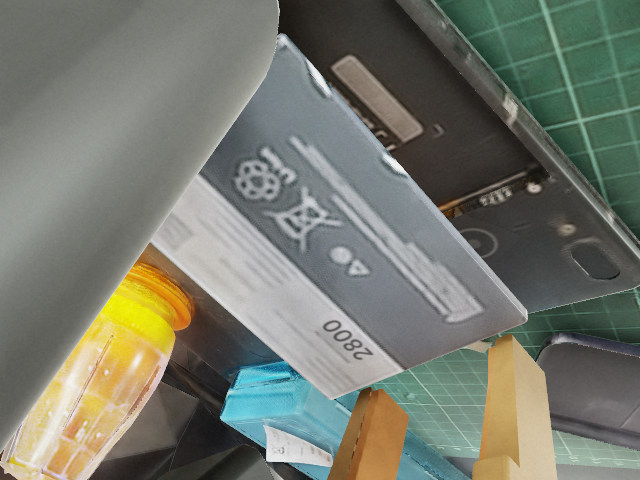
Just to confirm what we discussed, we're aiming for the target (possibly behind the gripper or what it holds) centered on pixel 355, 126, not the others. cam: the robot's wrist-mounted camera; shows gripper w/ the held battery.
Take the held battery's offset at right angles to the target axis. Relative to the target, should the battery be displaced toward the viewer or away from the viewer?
Toward the viewer

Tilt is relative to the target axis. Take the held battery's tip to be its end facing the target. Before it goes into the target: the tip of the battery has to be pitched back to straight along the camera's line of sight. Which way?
Toward the lens

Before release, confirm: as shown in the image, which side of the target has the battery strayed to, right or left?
Right

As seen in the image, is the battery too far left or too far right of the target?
Too far right

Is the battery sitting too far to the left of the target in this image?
No
